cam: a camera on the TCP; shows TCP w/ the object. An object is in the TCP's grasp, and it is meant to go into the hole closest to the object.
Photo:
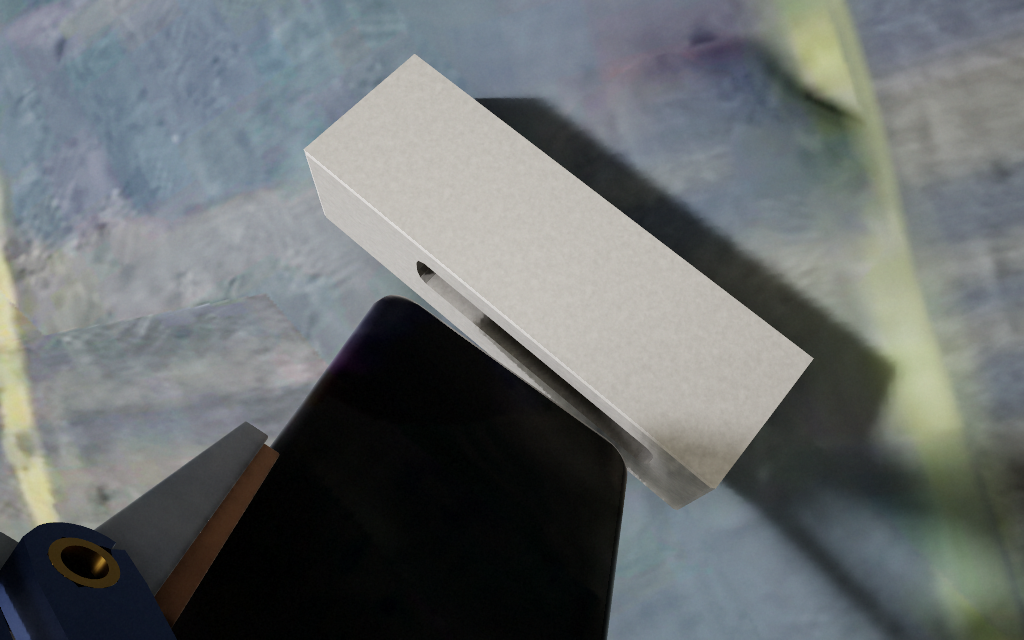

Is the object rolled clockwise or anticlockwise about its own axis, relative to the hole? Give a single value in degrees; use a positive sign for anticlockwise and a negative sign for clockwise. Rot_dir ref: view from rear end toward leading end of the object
-14

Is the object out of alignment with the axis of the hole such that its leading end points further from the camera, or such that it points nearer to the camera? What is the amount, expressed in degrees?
further, 41°

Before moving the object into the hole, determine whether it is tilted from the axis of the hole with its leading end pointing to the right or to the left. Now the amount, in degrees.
left, 13°

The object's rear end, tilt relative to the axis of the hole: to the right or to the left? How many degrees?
right, 13°
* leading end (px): (505, 380)
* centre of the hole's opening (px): (529, 360)
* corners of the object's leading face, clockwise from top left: (404, 289), (621, 445), (600, 464), (387, 312)
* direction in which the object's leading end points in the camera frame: [0.20, -0.49, 0.85]
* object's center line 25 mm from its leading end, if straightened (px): (440, 451)
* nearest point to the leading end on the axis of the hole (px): (507, 384)
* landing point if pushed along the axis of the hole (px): (527, 356)
